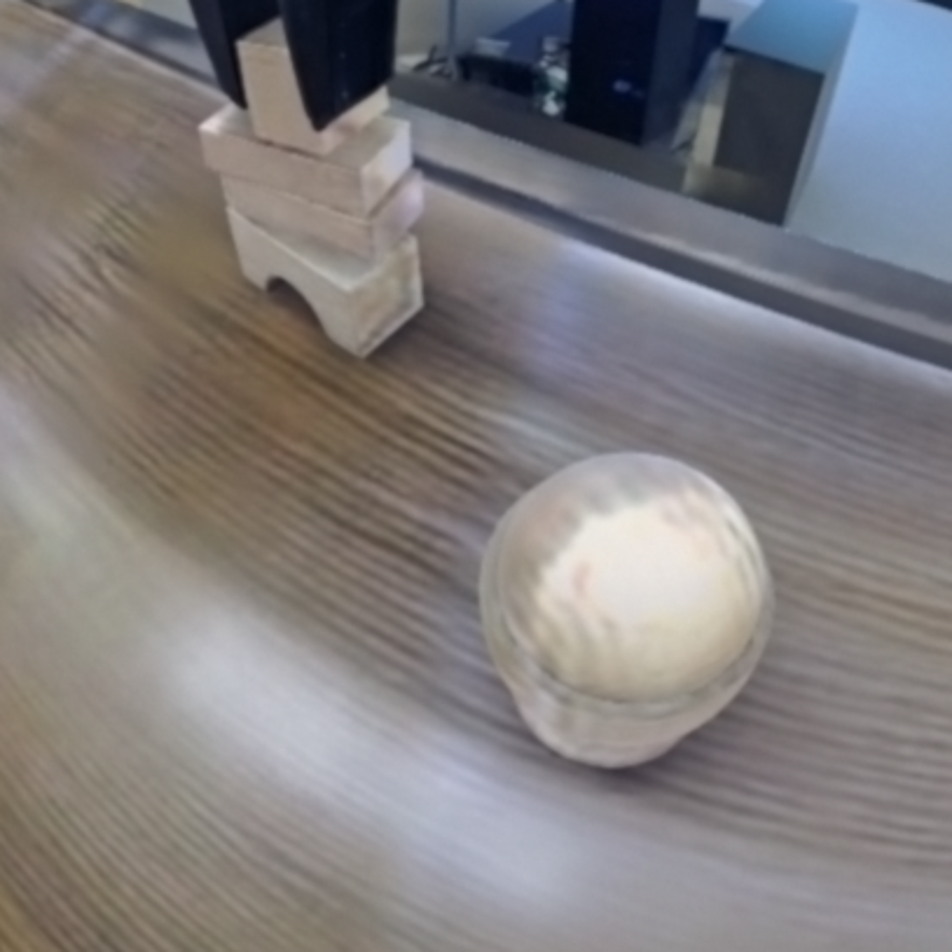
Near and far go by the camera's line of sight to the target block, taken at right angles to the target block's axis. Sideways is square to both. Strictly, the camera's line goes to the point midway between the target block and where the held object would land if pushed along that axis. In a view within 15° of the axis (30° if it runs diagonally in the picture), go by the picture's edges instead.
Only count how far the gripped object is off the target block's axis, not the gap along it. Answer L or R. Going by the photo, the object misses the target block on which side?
R
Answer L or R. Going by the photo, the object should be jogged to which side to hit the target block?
L
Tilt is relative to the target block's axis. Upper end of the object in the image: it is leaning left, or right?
left
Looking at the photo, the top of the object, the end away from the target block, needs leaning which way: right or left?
right
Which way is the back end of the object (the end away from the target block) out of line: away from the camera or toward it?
Away from the camera
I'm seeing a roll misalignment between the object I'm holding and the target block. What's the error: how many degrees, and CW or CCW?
8.0° CW
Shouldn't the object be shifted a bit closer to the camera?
No
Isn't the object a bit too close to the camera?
Yes
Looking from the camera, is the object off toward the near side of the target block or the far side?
Near side
